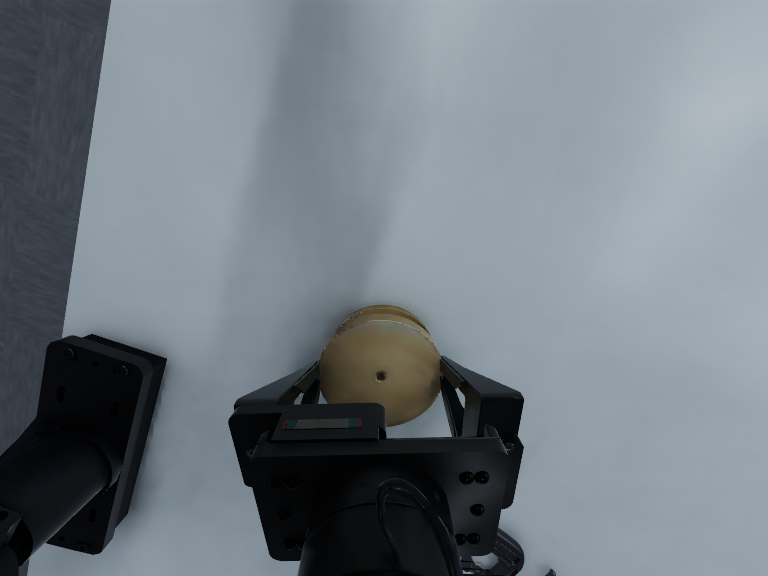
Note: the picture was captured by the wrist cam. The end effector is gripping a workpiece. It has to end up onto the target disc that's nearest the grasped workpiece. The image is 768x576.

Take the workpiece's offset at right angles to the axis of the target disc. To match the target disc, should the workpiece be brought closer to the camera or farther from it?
Farther
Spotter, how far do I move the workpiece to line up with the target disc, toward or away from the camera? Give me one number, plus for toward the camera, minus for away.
-4.6 mm
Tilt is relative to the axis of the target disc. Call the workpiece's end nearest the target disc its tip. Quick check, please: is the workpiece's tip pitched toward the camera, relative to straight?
Yes
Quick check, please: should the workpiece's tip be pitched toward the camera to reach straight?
No
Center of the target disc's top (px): (382, 360)
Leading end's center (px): (380, 368)
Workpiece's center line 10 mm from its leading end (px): (380, 376)
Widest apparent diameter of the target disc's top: 109 px
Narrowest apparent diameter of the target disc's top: 100 px
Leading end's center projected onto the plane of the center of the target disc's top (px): (380, 355)
